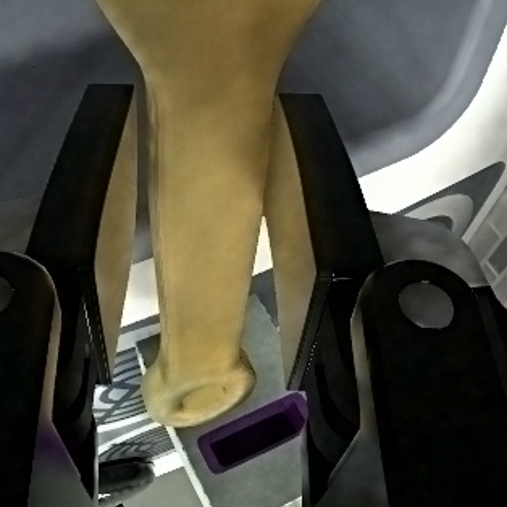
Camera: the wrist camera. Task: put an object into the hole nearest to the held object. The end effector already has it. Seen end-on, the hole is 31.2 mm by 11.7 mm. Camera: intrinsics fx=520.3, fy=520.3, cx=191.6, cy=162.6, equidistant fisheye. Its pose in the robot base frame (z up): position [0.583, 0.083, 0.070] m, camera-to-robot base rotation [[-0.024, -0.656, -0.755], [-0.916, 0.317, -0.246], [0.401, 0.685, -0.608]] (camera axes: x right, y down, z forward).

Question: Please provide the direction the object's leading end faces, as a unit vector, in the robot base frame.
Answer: [-0.97, 0.13, 0.22]
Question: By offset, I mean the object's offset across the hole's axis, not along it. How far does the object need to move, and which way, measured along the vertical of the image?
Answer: 1.8 mm toward the bottom
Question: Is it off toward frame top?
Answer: Yes
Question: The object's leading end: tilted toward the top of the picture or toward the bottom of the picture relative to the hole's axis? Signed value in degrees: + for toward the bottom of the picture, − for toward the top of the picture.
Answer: +14
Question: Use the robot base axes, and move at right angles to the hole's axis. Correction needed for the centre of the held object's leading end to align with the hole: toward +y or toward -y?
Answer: -y
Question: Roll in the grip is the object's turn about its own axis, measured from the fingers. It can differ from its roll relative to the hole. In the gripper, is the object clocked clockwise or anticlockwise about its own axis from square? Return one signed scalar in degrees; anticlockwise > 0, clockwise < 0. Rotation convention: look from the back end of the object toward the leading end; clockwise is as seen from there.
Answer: +18
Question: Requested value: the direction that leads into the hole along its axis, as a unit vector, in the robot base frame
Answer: [-1.00, 0.03, 0.00]
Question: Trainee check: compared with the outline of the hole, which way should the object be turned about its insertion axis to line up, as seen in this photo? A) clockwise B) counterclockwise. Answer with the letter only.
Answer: B
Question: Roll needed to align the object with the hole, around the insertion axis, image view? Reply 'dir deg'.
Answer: ccw 7
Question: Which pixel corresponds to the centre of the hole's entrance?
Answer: (257, 432)
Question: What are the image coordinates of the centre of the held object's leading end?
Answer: (197, 411)
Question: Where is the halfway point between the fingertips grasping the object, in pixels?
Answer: (199, 143)
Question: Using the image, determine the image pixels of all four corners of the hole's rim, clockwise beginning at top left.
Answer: (205, 436), (291, 396), (308, 426), (221, 468)
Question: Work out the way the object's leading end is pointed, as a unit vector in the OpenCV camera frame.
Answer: [-0.01, 0.83, 0.56]
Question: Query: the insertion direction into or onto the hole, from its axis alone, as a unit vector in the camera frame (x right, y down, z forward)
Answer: [0.00, 0.66, 0.75]
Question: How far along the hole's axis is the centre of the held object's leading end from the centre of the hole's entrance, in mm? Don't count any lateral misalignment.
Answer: Hard to tell when looking along the axis: probably 17 to 35 mm. A look from the side would settle it.
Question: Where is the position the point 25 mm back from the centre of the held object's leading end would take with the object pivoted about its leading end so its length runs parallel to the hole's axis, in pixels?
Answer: (198, 386)
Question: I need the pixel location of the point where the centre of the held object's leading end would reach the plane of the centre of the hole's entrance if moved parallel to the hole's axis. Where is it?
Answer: (196, 428)
